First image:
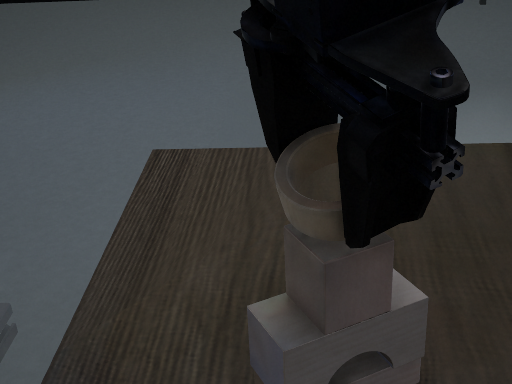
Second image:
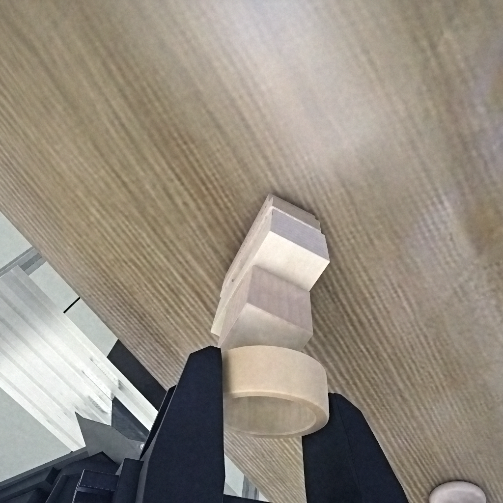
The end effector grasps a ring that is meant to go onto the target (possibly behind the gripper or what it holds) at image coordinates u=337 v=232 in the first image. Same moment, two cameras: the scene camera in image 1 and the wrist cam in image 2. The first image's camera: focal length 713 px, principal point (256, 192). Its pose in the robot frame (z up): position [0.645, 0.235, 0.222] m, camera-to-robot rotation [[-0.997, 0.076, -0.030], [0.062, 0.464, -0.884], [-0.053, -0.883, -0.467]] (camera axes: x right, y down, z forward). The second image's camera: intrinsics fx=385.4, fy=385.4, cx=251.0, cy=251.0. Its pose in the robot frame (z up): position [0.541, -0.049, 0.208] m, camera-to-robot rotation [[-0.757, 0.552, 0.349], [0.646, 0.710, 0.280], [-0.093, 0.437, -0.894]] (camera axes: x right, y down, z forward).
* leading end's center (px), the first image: (342, 194)
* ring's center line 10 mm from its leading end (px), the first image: (337, 173)
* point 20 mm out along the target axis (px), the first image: (337, 181)
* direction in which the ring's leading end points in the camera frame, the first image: [0.24, 0.68, 0.69]
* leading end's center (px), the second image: (266, 375)
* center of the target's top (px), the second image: (263, 345)
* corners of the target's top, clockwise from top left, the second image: (246, 301), (315, 334), (278, 383), (213, 354)
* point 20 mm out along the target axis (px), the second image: (259, 383)
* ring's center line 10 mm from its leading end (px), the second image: (264, 403)
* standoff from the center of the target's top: 15.7 mm
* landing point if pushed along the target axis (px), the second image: (268, 345)
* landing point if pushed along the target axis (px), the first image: (342, 233)

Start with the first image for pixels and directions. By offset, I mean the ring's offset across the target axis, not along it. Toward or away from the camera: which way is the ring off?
Toward the camera

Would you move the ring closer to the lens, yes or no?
No

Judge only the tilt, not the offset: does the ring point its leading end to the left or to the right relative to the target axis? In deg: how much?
right, 9.3°

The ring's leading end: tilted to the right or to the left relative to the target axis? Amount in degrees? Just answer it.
right, 9.3°

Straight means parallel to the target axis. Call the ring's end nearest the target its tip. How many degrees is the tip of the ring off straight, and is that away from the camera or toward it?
18.3°, away from the camera

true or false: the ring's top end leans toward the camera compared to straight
true
